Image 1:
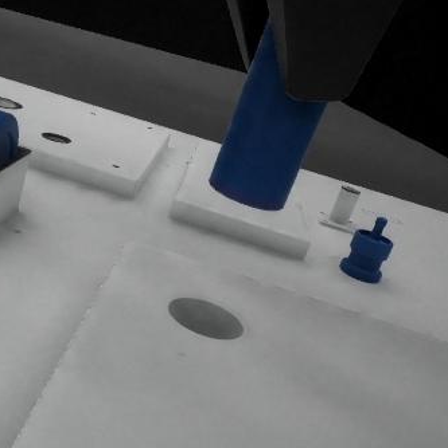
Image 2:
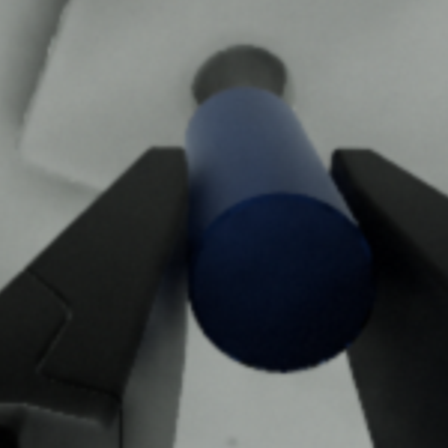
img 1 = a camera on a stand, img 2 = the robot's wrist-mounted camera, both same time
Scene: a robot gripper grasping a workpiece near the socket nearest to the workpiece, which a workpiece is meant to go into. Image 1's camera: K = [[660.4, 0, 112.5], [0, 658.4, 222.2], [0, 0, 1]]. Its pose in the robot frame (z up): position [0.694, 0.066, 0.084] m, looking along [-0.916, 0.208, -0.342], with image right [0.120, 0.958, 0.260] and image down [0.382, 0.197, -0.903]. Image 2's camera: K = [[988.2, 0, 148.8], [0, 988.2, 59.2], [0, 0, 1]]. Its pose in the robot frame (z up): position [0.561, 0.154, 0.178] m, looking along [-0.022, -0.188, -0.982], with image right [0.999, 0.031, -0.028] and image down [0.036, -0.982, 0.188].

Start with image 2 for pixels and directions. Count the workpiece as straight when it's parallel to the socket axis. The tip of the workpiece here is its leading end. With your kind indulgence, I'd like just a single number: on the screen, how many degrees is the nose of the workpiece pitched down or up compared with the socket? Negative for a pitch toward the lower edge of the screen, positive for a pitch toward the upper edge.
-2°
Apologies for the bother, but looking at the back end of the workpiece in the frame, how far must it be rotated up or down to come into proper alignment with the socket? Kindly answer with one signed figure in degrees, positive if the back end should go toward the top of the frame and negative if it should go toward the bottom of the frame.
-2°
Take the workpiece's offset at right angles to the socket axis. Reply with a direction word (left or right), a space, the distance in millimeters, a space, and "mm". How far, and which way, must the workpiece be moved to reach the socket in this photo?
right 1.7 mm
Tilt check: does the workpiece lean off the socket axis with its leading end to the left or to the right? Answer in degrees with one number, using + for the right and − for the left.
0
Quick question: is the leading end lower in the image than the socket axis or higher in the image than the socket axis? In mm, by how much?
lower, 0.2 mm
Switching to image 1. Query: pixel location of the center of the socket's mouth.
(205, 317)
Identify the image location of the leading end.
(245, 195)
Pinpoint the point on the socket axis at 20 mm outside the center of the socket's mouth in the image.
(235, 235)
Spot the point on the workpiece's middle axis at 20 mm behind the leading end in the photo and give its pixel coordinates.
(282, 102)
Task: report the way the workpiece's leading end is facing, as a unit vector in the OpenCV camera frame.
[-0.30, 0.90, 0.33]
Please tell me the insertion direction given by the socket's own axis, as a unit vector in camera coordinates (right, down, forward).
[-0.26, 0.90, 0.34]
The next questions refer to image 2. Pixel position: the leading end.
(244, 144)
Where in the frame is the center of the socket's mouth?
(243, 96)
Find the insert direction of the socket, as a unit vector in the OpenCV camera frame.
[0.03, -0.19, 0.98]
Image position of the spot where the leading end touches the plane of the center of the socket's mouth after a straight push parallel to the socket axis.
(232, 97)
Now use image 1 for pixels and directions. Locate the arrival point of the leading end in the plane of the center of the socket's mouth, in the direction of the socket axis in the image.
(202, 313)
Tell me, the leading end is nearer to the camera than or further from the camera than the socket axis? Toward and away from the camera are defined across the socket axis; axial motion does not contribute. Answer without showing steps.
further
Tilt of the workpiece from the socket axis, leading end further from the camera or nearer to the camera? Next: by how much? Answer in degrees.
nearer, 1 deg
